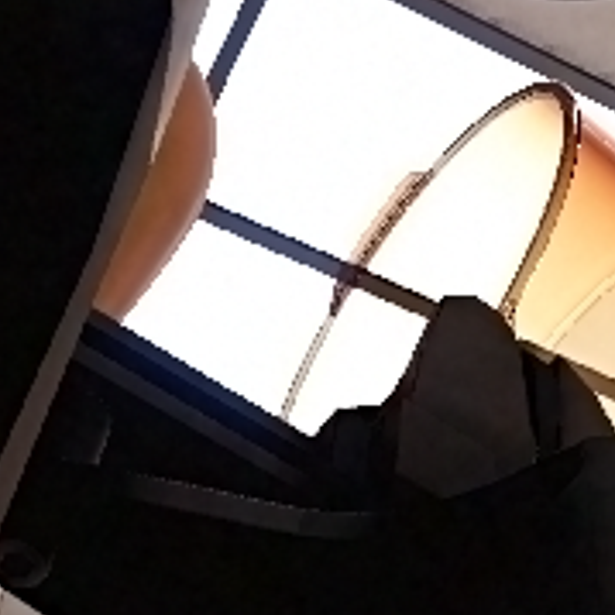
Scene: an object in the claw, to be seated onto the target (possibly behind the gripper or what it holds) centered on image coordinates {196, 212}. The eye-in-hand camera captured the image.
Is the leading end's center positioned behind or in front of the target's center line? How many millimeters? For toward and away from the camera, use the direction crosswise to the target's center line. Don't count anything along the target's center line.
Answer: Can't tell exactly from this view: somewhere between 13.0 mm in front and 6.0 mm behind. I'd look again from closer, or from another side.
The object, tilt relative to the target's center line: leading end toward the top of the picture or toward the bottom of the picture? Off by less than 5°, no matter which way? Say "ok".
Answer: up
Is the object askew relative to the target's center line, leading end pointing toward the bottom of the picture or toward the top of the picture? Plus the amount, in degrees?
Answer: up, 9°
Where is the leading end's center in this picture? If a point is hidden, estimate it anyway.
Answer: (401, 306)
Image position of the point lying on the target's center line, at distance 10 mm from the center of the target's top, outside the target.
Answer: (253, 237)
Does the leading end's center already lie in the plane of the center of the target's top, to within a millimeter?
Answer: no
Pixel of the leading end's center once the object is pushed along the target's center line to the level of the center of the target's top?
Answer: (201, 219)
